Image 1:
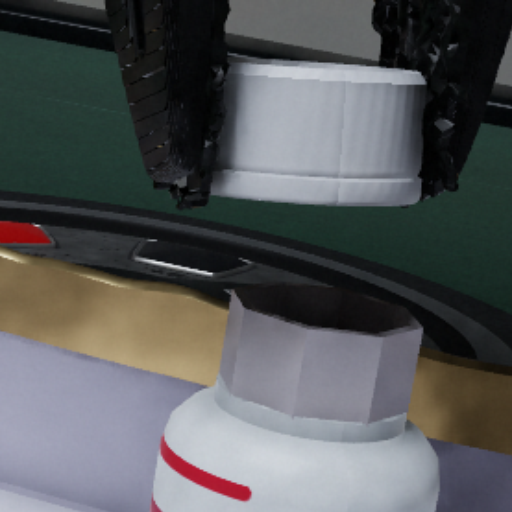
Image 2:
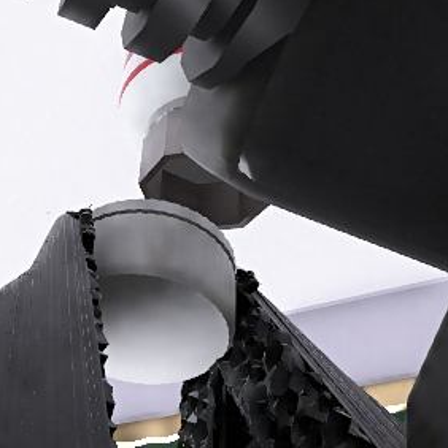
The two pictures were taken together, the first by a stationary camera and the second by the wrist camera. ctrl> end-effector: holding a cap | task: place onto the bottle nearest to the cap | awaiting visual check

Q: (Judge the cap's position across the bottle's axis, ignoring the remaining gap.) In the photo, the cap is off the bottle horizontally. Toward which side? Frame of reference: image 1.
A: The left side
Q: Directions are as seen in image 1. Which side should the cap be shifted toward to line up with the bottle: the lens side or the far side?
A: the far side
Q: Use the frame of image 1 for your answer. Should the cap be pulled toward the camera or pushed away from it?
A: pushed
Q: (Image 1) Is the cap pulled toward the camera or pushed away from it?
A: pulled
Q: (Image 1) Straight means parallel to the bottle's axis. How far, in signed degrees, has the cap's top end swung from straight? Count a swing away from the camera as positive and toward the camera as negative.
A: +6°
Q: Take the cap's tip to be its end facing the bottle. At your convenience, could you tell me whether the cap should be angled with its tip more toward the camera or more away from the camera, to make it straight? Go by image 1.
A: Away
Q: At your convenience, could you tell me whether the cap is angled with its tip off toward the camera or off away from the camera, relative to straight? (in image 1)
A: Toward
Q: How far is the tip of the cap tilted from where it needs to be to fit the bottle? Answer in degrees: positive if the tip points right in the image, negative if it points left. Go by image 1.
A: +5°
